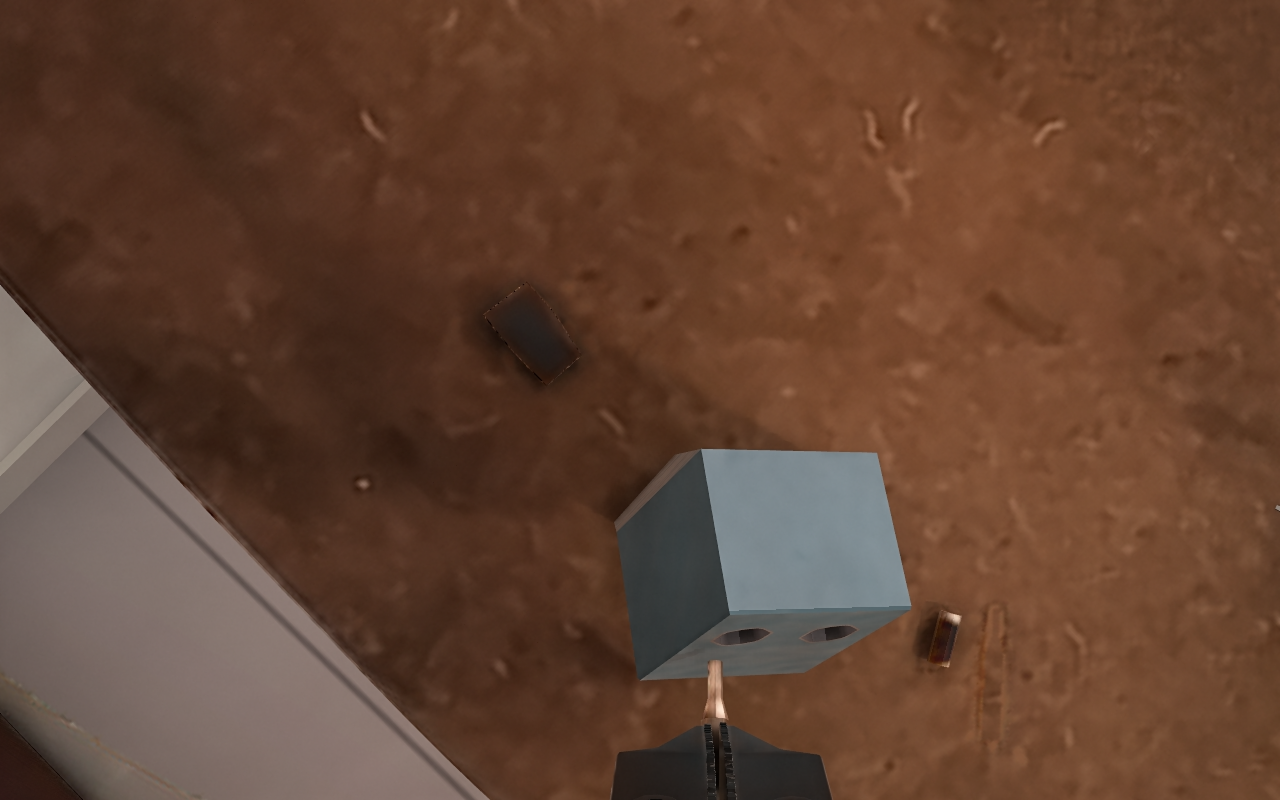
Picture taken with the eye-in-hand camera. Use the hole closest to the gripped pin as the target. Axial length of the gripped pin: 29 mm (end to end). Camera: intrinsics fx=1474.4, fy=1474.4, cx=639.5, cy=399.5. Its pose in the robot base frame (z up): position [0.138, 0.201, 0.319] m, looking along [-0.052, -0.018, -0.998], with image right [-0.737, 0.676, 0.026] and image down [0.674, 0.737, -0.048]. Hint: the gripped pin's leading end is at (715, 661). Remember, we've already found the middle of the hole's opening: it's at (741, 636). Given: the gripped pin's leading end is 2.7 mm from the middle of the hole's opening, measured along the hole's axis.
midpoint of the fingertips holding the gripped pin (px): (714, 737)
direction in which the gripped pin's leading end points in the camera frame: [0.02, -0.91, 0.41]
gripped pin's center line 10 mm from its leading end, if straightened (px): (725, 722)
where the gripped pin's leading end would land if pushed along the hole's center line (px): (712, 645)
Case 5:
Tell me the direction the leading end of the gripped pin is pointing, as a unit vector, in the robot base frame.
[-0.65, -0.66, -0.37]
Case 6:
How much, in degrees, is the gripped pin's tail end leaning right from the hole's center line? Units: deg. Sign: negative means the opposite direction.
-9
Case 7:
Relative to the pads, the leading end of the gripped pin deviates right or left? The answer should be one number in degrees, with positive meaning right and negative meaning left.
0
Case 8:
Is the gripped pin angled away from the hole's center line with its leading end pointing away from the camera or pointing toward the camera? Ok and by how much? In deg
away, 1 deg
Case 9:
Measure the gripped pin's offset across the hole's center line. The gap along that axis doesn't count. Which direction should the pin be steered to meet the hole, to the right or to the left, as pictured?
It should be steered to the right.
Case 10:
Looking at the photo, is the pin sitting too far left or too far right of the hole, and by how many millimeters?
Too far left, 4.9 mm
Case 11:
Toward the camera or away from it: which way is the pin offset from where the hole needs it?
Away
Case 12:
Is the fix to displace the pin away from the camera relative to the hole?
No
